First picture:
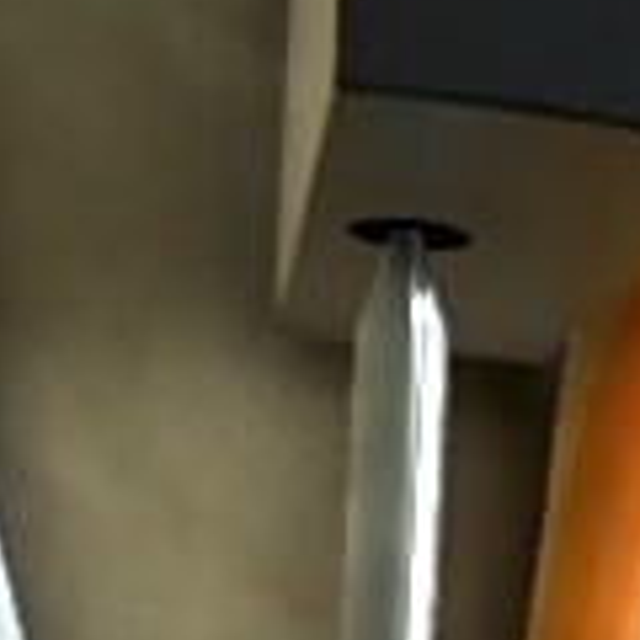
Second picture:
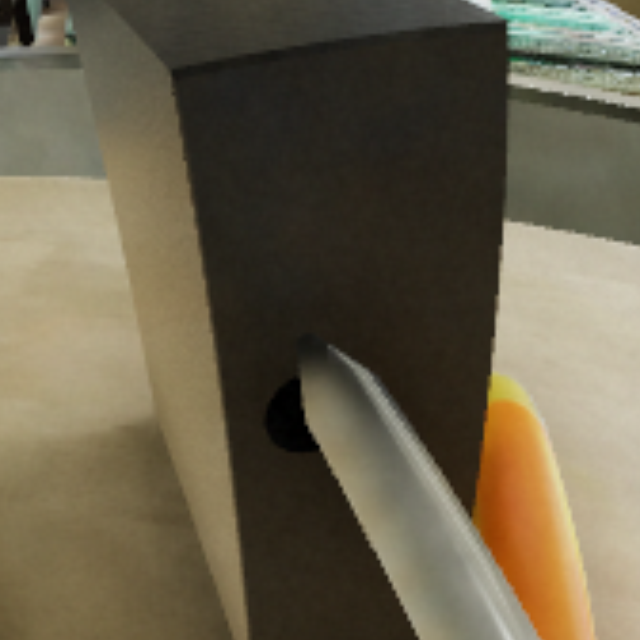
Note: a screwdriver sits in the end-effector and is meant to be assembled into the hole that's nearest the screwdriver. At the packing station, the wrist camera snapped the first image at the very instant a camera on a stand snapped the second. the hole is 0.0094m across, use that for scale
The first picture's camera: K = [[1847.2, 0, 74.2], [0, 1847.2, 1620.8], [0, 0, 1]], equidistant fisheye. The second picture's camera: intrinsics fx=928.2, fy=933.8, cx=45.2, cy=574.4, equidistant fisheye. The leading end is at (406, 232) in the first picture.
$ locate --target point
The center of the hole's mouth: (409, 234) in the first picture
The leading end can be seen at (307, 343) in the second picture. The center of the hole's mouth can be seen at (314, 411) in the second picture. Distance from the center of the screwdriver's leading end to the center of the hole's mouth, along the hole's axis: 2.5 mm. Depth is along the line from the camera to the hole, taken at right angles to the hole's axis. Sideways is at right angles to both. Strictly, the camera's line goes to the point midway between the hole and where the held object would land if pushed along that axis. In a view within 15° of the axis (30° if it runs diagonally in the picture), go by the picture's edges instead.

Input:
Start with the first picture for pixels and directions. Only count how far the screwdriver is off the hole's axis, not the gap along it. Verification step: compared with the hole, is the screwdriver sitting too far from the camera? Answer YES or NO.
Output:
NO
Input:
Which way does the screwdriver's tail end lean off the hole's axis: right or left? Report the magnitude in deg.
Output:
right, 1°
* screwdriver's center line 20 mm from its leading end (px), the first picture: (396, 491)
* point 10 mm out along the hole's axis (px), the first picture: (403, 353)
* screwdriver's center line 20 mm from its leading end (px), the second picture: (412, 516)
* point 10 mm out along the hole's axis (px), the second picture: (355, 487)
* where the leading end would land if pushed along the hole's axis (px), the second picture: (296, 327)
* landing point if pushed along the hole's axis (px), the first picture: (408, 200)
